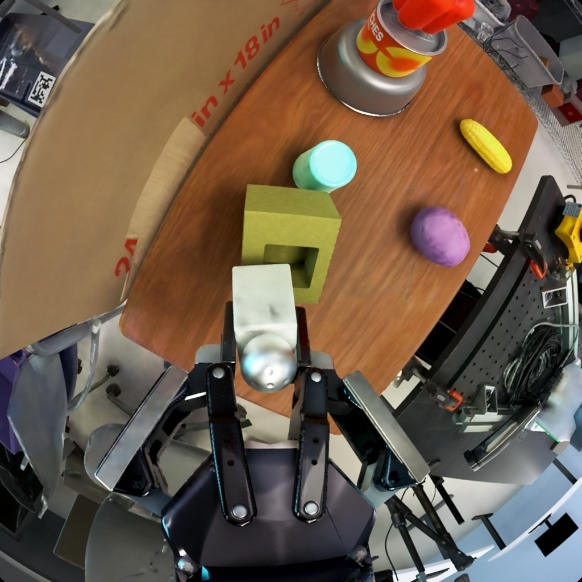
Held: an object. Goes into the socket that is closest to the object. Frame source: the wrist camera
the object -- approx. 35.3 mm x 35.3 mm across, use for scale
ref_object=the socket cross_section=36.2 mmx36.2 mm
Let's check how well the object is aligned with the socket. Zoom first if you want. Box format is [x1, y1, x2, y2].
[90, 170, 380, 460]
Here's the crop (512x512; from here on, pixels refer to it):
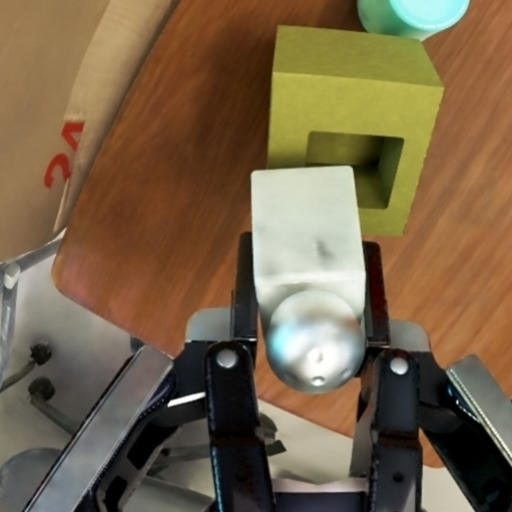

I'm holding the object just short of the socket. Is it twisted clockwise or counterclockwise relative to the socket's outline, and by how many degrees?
Counterclockwise, 7 degrees.

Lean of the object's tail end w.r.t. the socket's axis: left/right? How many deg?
Right, 2 degrees

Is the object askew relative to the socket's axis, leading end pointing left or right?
Left

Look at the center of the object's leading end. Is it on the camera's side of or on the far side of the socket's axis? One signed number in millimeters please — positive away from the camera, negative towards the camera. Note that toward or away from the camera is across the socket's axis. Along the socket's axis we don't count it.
1.7

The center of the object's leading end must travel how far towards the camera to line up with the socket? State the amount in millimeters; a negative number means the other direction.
1.7

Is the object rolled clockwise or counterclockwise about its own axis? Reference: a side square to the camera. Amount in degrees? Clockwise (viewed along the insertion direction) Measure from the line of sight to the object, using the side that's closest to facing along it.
Clockwise, 1 degree

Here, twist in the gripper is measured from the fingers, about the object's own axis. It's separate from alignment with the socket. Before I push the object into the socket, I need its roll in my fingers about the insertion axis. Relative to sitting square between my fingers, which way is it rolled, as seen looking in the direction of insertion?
Counterclockwise

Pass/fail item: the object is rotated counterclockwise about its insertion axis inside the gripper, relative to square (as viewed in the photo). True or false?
True

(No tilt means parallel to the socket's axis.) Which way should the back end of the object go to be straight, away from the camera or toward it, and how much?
Away from the camera, 11 degrees.

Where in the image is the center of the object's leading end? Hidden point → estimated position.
(303, 210)

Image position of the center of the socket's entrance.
(350, 172)

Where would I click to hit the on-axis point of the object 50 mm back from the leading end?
(311, 301)

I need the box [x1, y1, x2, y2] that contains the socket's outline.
[300, 130, 405, 209]

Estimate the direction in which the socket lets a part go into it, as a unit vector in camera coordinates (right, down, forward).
[-0.09, -0.67, 0.73]

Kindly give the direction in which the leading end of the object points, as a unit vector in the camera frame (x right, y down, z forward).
[-0.12, -0.52, 0.85]

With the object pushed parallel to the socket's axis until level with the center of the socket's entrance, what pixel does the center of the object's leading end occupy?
(303, 179)

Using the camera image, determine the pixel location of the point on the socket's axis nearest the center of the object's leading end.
(354, 202)
